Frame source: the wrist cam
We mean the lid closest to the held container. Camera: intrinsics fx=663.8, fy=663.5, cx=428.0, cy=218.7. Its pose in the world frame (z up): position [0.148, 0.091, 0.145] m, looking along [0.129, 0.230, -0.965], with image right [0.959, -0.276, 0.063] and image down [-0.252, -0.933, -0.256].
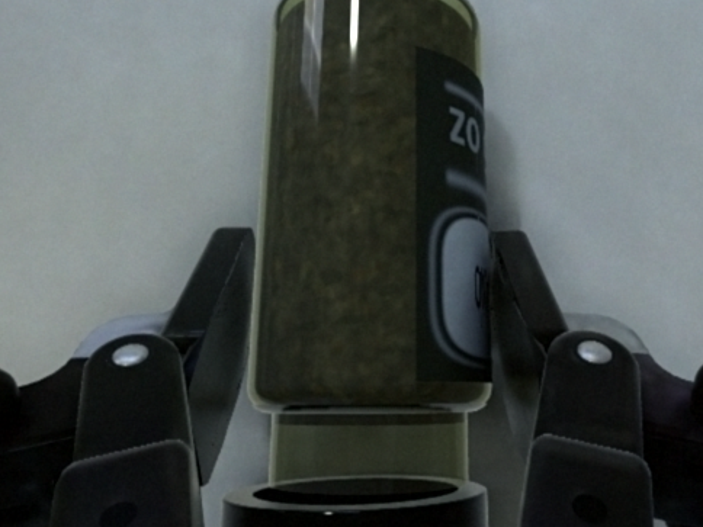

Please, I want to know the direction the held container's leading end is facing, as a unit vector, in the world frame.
[-0.27, -0.96, 0.01]
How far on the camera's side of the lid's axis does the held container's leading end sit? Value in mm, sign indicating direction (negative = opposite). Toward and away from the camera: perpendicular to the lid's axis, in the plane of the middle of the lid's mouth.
-1.6
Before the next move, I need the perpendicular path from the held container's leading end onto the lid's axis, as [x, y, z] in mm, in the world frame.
[-2.0, 0.6, 1.7]
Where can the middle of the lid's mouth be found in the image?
(357, 489)
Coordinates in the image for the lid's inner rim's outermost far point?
(358, 478)
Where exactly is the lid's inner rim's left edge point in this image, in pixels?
(252, 492)
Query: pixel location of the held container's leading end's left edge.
(269, 483)
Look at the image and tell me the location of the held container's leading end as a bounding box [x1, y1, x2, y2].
[268, 471, 467, 494]
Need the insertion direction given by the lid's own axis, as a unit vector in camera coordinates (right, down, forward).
[0.02, 0.97, -0.26]
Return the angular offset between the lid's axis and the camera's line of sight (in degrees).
83 degrees
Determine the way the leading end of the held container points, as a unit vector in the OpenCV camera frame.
[0.01, 0.96, -0.26]
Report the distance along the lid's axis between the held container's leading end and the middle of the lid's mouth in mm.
1.1 mm
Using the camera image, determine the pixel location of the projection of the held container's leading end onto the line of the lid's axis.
(357, 482)
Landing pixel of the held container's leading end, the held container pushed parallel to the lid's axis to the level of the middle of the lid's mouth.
(369, 488)
